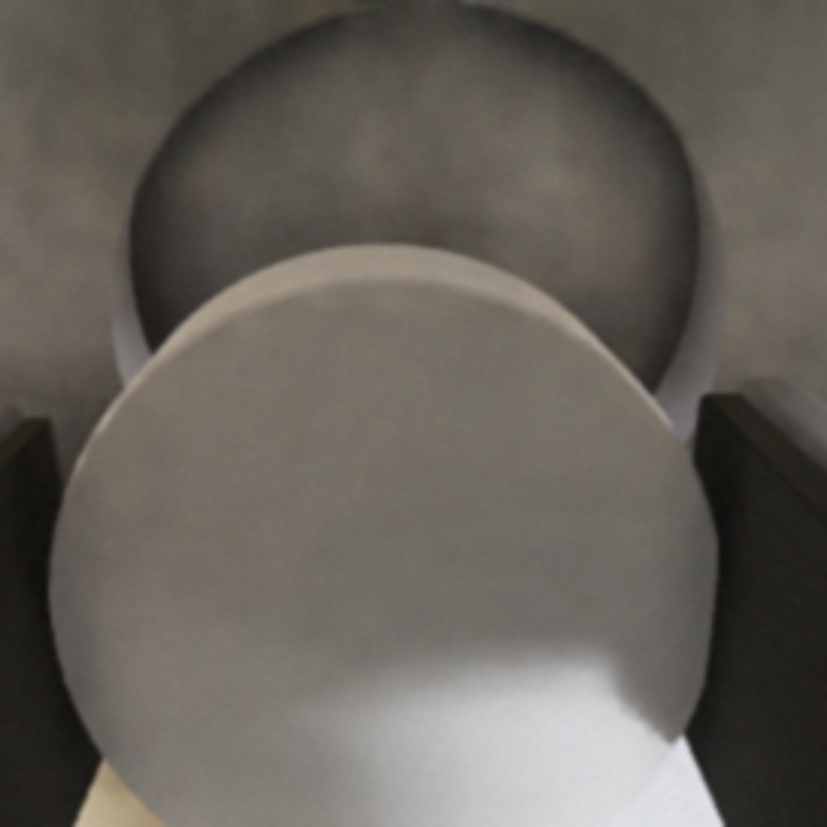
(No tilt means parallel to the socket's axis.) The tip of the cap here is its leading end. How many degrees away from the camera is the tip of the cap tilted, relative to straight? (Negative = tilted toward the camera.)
17°
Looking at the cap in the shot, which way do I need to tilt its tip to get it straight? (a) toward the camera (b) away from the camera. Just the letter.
a
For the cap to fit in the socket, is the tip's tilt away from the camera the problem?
Yes
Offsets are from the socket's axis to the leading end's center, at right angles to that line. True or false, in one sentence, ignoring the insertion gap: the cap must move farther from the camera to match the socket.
False, it must not move farther from the camera.
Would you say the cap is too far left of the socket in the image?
Yes
